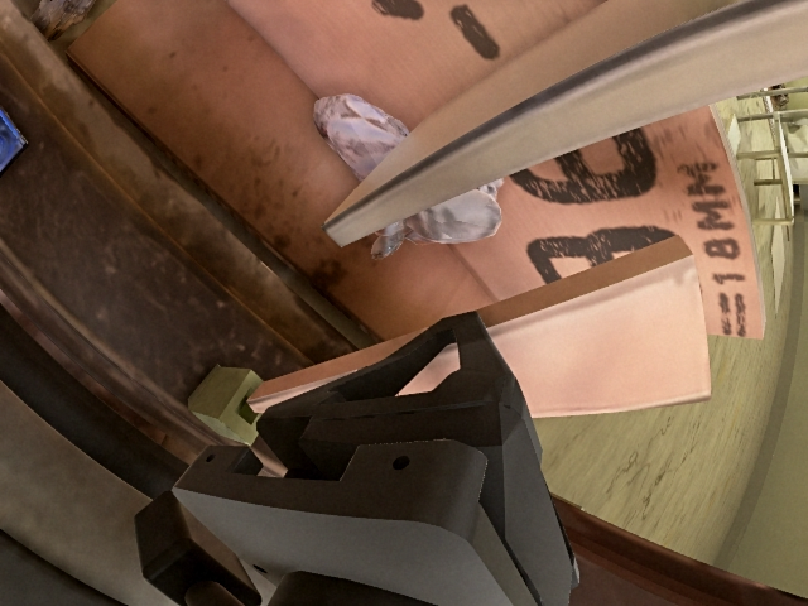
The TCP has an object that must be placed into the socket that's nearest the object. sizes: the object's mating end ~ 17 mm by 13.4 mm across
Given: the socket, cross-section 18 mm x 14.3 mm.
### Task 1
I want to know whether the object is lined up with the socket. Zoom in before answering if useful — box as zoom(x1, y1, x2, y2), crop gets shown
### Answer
zoom(190, 330, 320, 460)
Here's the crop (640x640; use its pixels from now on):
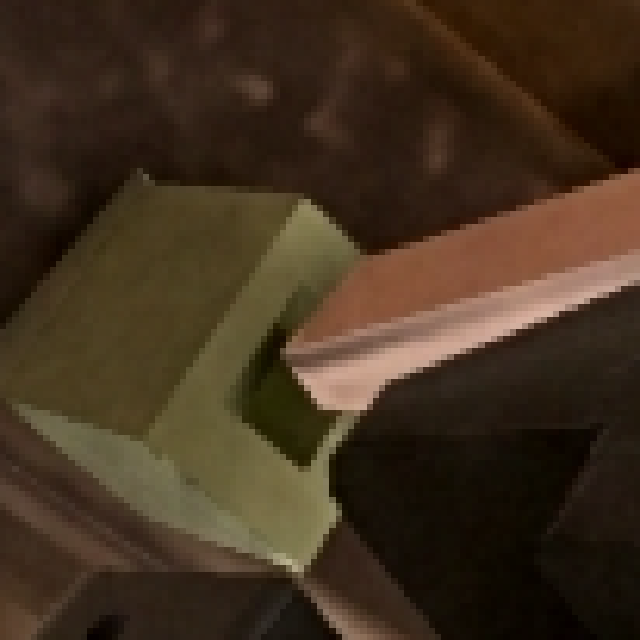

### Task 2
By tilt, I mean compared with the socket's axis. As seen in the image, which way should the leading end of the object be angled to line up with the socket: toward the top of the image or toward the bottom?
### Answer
top

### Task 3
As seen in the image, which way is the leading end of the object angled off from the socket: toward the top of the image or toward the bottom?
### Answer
bottom

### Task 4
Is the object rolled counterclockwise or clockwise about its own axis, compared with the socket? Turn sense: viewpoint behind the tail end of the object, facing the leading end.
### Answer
clockwise

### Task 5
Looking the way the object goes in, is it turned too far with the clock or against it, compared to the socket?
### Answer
With it

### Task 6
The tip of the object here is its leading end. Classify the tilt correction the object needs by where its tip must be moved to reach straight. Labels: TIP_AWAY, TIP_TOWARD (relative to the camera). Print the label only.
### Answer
TIP_AWAY

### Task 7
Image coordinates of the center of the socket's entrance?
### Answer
[302, 377]

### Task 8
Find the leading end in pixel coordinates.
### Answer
[340, 333]

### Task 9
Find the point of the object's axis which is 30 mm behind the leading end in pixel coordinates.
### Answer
[514, 314]

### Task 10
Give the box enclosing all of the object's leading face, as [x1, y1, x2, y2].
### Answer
[278, 259, 400, 409]

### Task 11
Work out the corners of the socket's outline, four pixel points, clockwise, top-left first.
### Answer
[301, 280], [379, 352], [304, 472], [221, 403]

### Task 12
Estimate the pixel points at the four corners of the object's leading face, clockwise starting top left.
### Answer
[360, 259], [400, 315], [320, 409], [278, 351]

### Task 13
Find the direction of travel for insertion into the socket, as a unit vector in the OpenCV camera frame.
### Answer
[-0.80, 0.09, 0.59]

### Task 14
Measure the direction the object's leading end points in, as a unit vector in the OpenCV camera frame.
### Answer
[-0.85, 0.22, 0.48]

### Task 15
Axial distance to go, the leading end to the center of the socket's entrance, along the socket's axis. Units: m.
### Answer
0.005 m

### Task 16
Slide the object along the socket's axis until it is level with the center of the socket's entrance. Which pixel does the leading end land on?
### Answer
[316, 329]

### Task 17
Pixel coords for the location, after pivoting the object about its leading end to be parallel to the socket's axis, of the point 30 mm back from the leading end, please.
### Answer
[494, 356]
